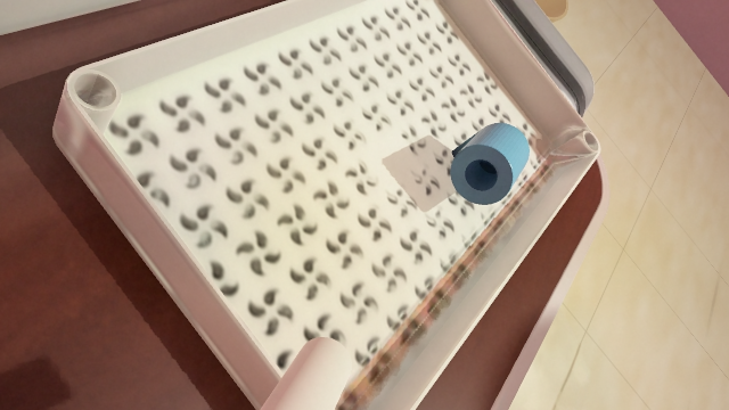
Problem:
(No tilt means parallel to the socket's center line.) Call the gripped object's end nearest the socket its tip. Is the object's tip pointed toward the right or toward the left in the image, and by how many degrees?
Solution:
Toward the left, 12.9°
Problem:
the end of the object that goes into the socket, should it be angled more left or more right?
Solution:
right
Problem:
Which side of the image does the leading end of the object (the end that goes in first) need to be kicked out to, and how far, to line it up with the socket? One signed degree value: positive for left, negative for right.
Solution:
-12.9°
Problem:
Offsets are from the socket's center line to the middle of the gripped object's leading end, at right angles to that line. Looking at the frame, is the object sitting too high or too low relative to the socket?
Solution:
Too high
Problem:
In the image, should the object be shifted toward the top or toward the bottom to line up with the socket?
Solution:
Toward the bottom
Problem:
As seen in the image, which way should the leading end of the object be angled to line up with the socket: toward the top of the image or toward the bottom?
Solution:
top
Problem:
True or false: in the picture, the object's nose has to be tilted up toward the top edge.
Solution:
True
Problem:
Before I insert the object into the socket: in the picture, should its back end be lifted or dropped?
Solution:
Dropped
